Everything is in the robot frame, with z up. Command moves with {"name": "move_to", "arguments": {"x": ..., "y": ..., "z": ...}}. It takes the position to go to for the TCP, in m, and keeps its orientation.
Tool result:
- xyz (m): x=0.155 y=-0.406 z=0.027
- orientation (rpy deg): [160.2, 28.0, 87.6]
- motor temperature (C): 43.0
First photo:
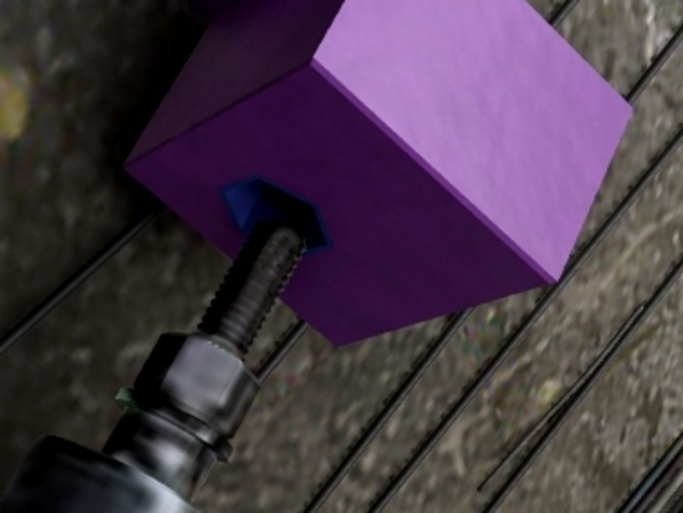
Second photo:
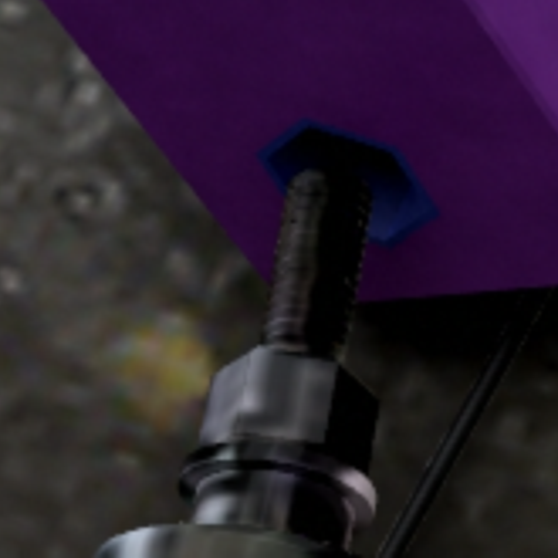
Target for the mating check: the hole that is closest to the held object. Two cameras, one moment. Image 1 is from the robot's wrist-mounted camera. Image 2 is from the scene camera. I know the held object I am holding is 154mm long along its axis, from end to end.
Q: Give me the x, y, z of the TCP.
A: x=0.155 y=-0.406 z=0.027
